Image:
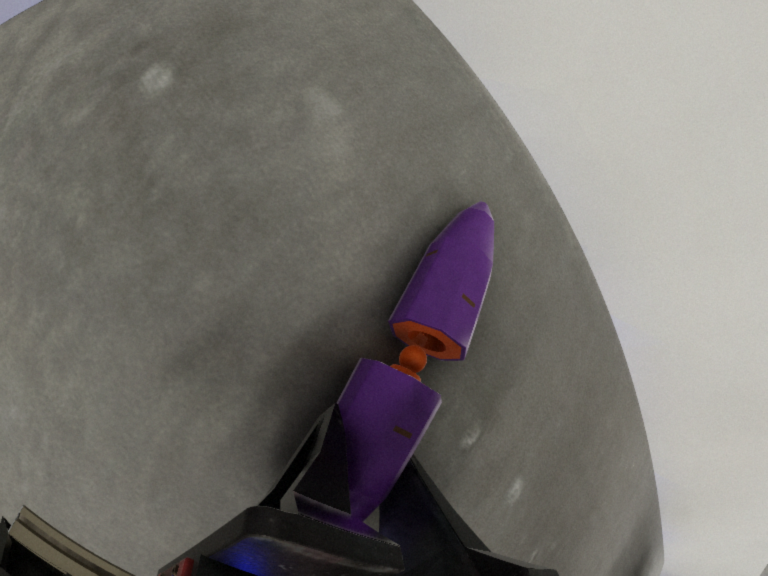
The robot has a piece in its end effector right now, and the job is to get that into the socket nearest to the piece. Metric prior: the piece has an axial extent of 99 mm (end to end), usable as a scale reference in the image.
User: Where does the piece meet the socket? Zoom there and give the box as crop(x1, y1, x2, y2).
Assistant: crop(330, 300, 480, 450)
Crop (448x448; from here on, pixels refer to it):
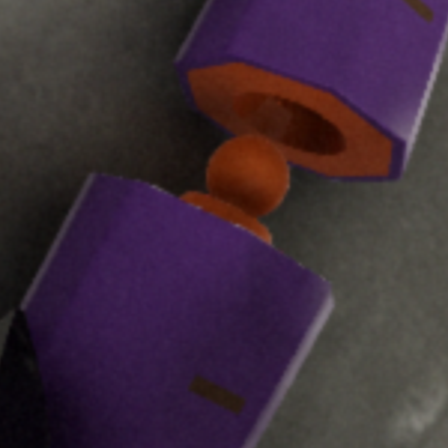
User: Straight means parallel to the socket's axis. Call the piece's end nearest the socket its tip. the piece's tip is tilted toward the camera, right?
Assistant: yes
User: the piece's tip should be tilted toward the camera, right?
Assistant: no
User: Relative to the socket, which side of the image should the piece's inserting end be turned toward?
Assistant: Left
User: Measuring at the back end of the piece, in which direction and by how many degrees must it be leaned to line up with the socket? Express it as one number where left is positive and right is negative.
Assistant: -2.5°
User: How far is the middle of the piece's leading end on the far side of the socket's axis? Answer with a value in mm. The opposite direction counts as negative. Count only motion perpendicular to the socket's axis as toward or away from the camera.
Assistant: -5
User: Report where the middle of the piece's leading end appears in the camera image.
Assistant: [266, 141]
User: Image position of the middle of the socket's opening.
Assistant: [289, 123]
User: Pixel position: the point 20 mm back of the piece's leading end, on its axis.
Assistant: [196, 274]
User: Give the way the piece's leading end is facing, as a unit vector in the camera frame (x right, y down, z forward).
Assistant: [0.47, -0.81, 0.36]
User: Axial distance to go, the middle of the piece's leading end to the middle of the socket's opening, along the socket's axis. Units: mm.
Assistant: 5 mm
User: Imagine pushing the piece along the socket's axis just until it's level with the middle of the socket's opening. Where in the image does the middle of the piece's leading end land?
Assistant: [281, 106]
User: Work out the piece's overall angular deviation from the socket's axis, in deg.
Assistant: 4.4
